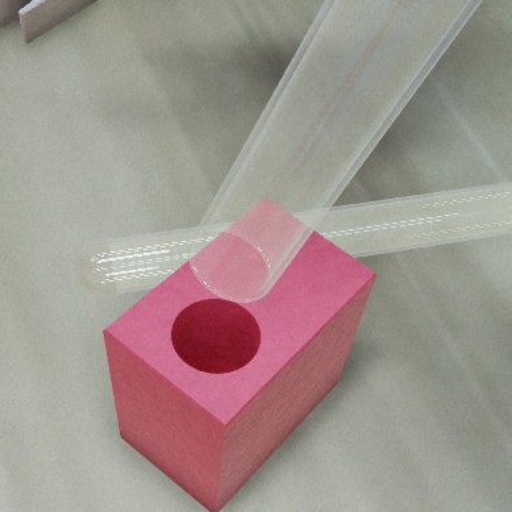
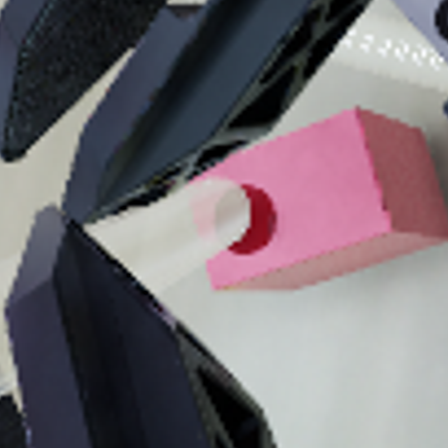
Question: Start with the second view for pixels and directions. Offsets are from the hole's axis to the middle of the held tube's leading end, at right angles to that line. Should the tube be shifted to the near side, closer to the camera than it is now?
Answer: No
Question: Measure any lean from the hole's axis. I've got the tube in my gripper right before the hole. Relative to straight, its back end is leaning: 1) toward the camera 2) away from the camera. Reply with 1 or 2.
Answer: 1
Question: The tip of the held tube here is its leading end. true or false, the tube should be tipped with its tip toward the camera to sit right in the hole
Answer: true
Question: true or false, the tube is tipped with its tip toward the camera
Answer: false
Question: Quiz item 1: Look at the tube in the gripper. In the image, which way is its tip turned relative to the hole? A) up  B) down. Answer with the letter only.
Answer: A
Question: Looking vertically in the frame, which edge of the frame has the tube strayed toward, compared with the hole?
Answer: The top edge
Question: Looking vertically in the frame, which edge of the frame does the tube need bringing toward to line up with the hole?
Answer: The bottom edge
